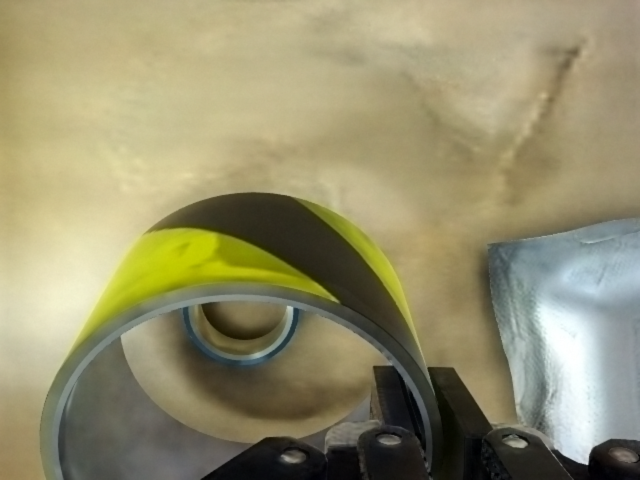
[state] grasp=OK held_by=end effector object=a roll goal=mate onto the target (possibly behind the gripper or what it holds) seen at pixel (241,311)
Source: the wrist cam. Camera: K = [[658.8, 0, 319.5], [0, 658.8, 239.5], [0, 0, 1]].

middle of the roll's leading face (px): x=258, y=334
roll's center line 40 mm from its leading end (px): x=248, y=424
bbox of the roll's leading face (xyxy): [104, 192, 407, 453]
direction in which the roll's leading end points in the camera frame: [-0.03, -0.39, 0.92]
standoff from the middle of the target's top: 8.0 mm
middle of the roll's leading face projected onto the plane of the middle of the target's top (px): x=259, y=324
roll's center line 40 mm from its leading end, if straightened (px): x=247, y=396
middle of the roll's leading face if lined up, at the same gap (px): x=238, y=320
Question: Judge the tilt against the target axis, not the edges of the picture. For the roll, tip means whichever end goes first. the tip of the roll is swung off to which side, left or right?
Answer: left
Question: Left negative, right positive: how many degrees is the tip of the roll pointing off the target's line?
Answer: -2°
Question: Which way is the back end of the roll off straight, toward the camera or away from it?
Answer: Away from the camera, by 10°.
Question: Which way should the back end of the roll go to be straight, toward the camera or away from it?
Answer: Toward the camera, by 10°.
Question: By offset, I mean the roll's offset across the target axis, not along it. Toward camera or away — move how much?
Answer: 3.0 mm toward the camera.
